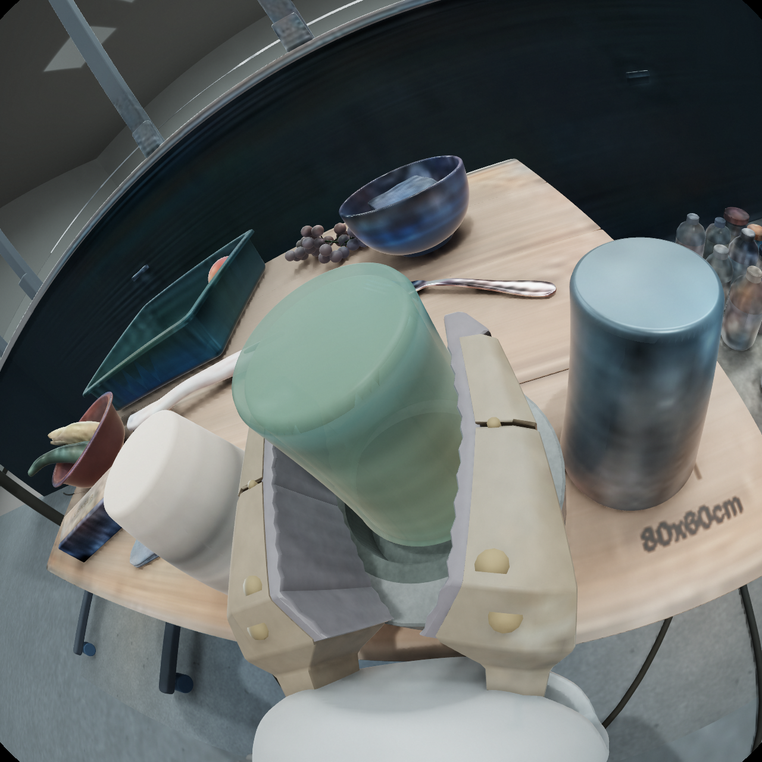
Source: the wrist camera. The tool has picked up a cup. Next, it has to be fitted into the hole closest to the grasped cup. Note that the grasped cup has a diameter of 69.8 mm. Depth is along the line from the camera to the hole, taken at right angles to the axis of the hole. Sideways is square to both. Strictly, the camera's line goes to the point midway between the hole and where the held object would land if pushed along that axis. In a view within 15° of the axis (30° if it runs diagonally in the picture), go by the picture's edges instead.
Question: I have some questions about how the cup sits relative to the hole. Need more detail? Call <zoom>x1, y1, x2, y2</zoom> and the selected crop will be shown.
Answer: <zoom>210, 210, 630, 630</zoom>
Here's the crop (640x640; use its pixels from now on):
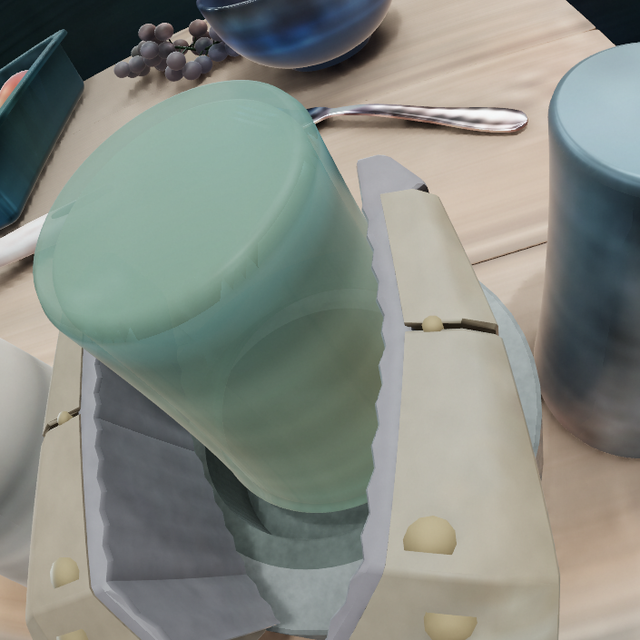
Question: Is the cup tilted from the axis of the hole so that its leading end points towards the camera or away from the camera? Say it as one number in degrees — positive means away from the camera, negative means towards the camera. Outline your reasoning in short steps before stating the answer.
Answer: If it were straight, the cup would be seen about 35° from end-on
It's seen about 31° from end-on
Its top leans 35 - 31 = 4° towards the camera, so its leading end points away from the camera
=> 4
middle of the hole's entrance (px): [317, 413]
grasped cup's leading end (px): [327, 389]
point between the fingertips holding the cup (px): [246, 230]
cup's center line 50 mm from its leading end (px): [246, 295]
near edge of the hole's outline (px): [391, 508]
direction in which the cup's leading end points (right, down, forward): [0.43, 0.57, 0.70]
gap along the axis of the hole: 6.5 mm
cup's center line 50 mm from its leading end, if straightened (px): [244, 279]
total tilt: 5 degrees
